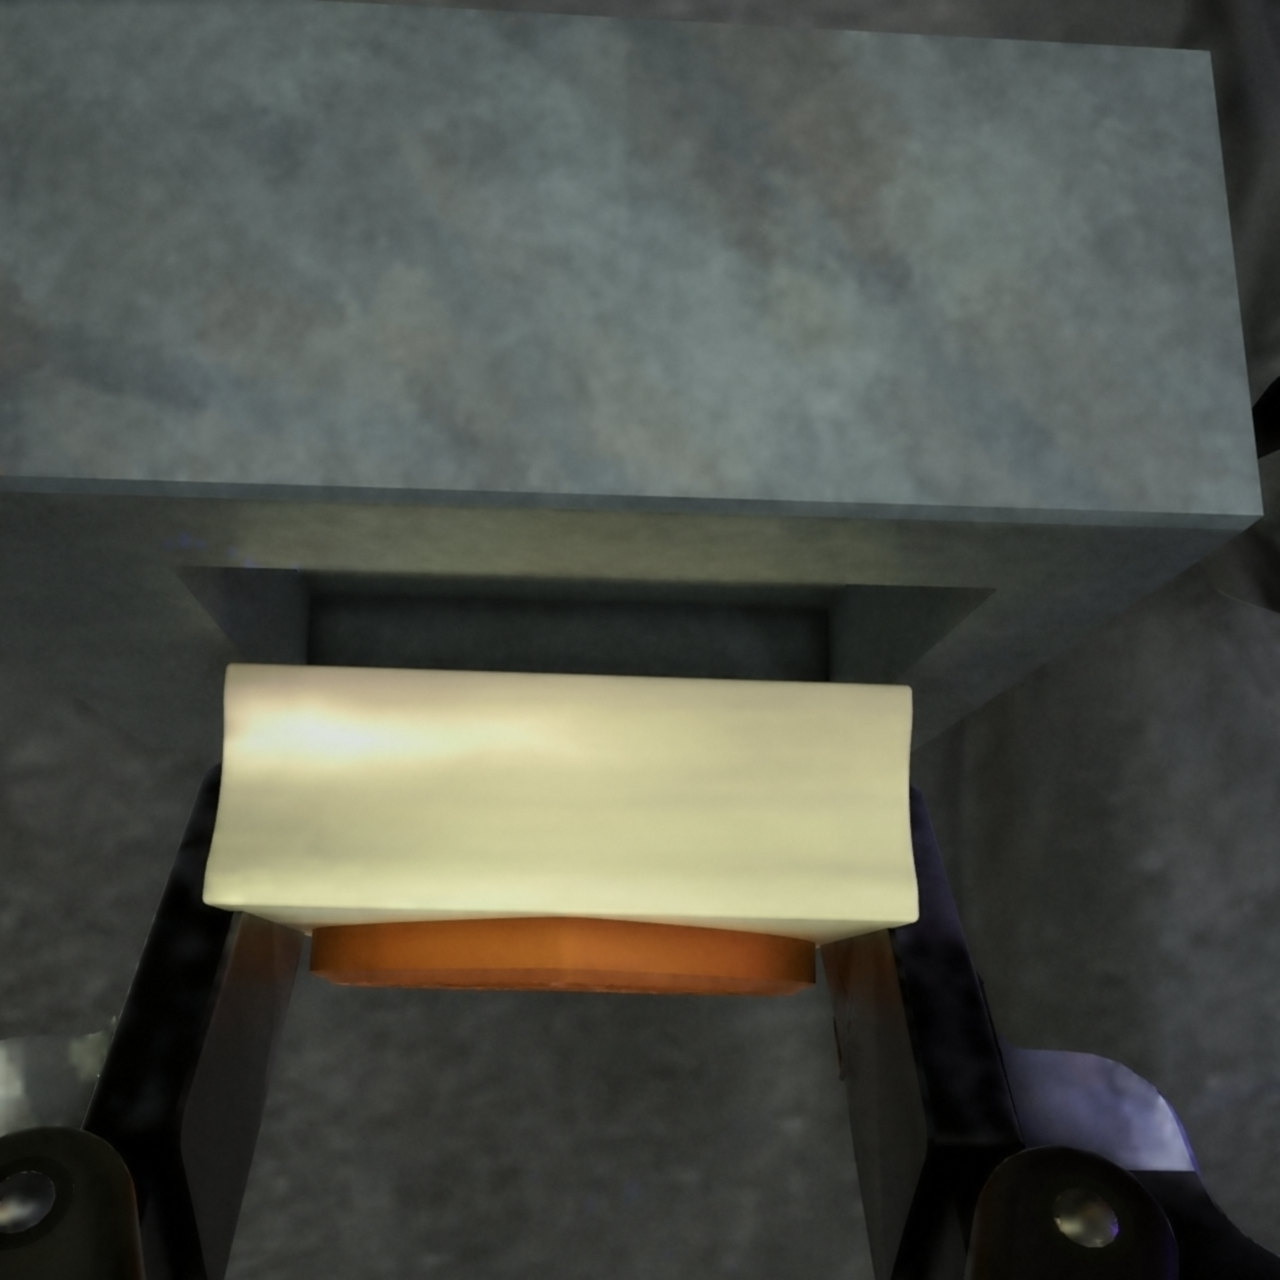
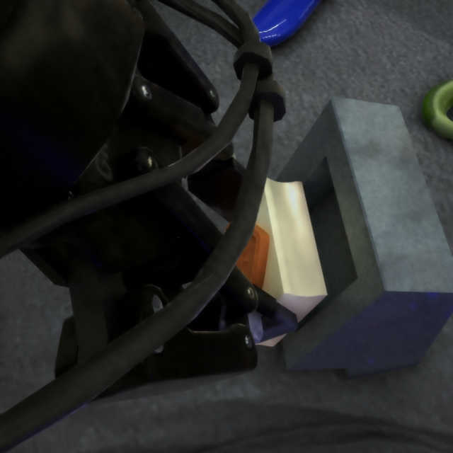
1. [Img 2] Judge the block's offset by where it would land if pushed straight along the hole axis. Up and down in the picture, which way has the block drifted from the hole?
Down

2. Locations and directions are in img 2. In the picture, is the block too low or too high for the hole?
It's too low in the picture.

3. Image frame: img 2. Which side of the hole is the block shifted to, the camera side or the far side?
The far side, 15 mm.

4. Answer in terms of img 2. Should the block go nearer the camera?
Yes
